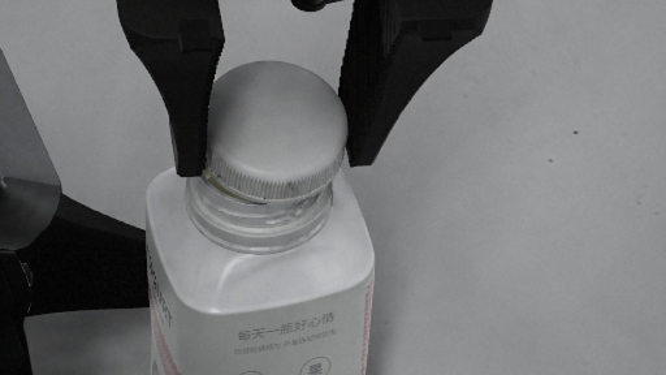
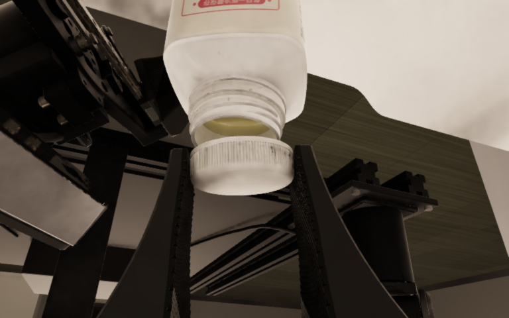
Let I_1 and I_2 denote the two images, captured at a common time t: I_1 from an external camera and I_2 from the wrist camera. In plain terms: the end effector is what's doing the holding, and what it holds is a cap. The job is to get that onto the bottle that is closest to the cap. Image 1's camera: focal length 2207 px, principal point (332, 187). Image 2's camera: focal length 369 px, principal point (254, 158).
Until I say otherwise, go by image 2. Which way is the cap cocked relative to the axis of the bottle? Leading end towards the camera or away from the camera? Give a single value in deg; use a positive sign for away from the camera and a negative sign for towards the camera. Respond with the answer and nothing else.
-10

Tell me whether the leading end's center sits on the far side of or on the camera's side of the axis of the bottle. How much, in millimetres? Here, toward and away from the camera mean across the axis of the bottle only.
far side, 1 mm

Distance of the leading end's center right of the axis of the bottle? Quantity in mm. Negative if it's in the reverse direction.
3

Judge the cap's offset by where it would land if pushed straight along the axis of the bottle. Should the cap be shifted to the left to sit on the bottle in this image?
Yes

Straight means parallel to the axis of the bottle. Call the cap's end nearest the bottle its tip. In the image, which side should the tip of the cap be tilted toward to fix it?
Right

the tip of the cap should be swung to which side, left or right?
right
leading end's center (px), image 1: (270, 142)
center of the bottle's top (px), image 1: (259, 156)
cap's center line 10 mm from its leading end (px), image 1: (274, 120)
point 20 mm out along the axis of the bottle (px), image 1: (260, 103)
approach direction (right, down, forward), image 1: [-0.03, 0.68, 0.73]
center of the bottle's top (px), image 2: (235, 141)
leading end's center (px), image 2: (241, 155)
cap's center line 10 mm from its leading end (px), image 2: (242, 180)
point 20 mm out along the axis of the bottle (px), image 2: (232, 187)
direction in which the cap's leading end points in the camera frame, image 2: [-0.04, -0.94, 0.33]
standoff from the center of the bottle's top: 6 mm
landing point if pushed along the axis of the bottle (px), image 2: (242, 142)
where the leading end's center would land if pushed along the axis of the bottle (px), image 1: (270, 157)

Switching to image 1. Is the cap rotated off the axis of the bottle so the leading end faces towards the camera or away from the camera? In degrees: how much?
away, 9°

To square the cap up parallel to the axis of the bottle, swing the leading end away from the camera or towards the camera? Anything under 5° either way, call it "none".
towards
